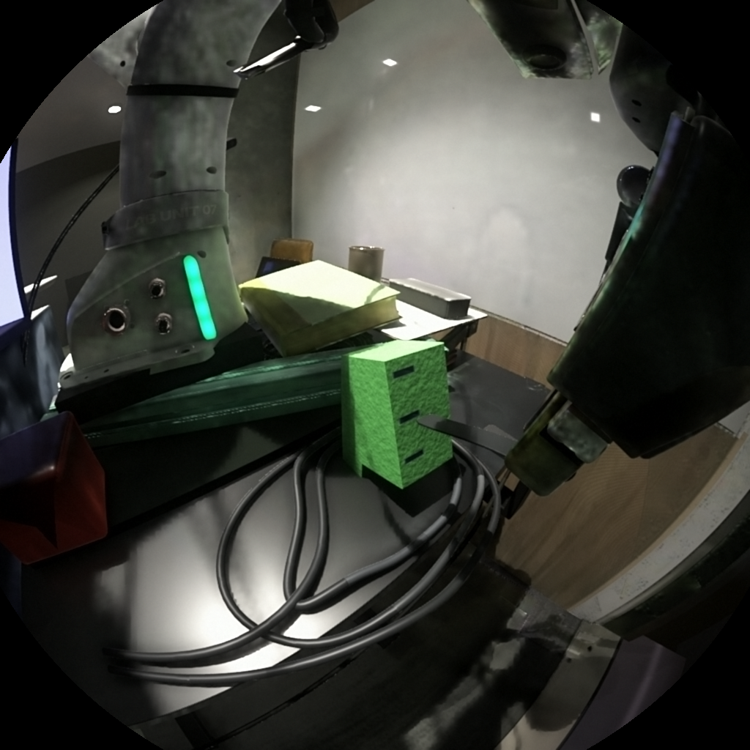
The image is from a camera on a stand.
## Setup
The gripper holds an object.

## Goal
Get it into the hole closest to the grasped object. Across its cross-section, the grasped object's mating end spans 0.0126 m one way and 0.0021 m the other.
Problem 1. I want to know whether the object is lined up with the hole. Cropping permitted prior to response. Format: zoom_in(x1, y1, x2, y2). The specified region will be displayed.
zoom_in(360, 360, 500, 500)
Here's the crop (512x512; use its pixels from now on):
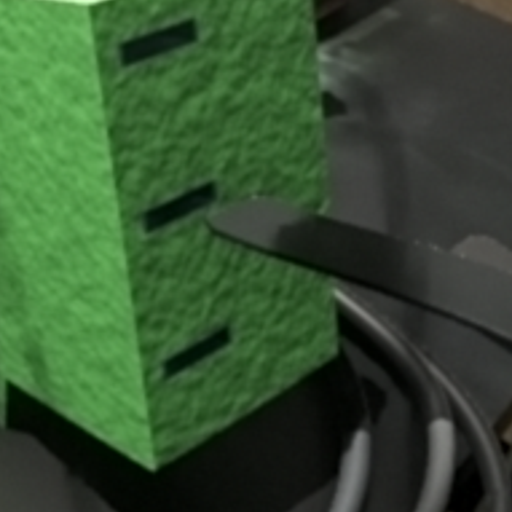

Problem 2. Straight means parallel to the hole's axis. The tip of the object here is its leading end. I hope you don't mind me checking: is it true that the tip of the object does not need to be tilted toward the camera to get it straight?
Yes

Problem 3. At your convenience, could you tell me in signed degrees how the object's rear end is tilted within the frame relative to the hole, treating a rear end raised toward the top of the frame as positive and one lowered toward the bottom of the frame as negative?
-3°

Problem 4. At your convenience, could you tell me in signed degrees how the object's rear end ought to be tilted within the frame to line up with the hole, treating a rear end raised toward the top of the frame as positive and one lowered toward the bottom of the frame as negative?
+3°

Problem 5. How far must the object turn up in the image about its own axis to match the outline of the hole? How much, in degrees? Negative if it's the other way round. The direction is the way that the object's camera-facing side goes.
-2

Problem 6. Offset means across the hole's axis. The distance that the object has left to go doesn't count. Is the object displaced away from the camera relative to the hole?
No

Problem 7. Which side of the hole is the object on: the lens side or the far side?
the lens side

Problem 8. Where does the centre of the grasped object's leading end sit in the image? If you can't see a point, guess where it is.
[229, 209]

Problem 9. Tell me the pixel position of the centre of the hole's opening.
[180, 206]

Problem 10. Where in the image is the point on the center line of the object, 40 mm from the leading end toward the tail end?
[460, 299]

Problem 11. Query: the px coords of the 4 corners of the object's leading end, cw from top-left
[200, 218], [256, 193], [257, 201], [201, 226]

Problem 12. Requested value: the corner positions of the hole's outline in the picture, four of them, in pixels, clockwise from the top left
[145, 212], [212, 181], [214, 201], [148, 232]

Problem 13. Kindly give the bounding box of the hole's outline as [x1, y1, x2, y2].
[145, 181, 214, 232]

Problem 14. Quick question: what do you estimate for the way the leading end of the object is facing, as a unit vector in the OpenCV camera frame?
[-0.58, -0.18, 0.79]

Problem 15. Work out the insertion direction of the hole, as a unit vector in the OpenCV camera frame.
[-0.58, -0.12, 0.81]

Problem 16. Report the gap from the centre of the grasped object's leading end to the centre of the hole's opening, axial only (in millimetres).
14 mm

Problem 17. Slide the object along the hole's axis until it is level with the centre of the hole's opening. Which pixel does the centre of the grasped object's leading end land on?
[168, 189]
